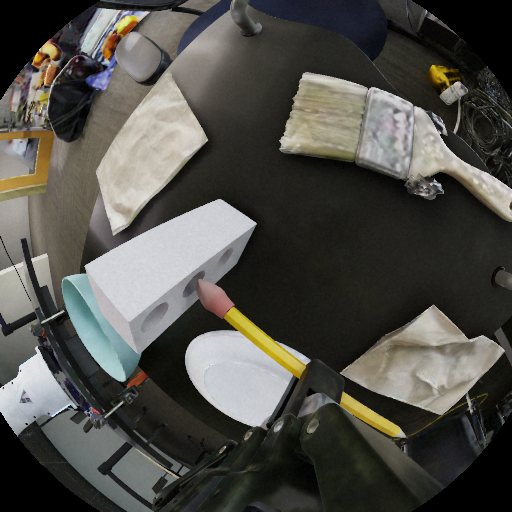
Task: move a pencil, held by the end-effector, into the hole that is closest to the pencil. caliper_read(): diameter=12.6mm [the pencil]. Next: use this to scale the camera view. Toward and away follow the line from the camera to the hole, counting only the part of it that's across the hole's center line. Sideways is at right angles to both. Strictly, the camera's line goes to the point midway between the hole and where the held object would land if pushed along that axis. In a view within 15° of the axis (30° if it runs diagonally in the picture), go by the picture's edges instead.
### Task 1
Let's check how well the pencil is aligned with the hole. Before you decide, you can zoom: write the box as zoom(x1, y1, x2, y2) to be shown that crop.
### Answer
zoom(160, 230, 270, 340)
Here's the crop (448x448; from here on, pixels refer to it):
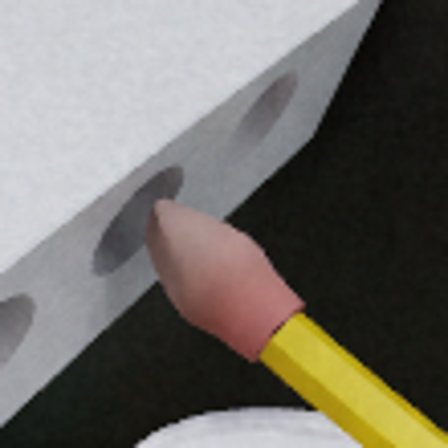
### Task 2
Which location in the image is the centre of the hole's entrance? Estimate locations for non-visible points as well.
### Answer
x=138, y=221
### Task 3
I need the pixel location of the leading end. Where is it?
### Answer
x=152, y=216
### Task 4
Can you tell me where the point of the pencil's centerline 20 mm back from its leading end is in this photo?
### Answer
x=270, y=326
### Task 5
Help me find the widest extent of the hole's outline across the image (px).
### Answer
140
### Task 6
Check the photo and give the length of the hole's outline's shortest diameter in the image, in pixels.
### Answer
41
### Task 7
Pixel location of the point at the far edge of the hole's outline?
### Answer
x=153, y=233
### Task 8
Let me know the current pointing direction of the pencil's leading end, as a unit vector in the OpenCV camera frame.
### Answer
[-0.76, -0.61, 0.21]
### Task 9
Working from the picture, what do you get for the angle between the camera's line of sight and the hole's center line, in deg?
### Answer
73.4
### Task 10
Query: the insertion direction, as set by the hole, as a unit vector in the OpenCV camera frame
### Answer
[-0.80, -0.58, 0.13]
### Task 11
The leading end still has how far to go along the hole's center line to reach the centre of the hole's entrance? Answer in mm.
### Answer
1.4 mm
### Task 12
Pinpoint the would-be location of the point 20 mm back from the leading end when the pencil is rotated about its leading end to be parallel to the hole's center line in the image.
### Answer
x=279, y=317
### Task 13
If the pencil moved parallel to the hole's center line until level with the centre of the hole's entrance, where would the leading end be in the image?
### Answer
x=143, y=209
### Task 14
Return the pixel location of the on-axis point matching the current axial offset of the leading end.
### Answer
x=146, y=228
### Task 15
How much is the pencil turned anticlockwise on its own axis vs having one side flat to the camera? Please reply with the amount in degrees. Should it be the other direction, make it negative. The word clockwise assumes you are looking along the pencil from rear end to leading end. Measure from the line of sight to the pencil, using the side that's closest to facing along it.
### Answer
-33.5
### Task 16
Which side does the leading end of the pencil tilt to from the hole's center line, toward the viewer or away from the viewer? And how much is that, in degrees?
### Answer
3.2 degrees away
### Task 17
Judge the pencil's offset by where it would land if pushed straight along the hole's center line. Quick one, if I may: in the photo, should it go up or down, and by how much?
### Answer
Down, 1.6 mm
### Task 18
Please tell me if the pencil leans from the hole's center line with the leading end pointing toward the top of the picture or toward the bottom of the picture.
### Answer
Up
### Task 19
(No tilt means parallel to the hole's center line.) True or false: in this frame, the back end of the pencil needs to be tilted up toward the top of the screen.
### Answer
True
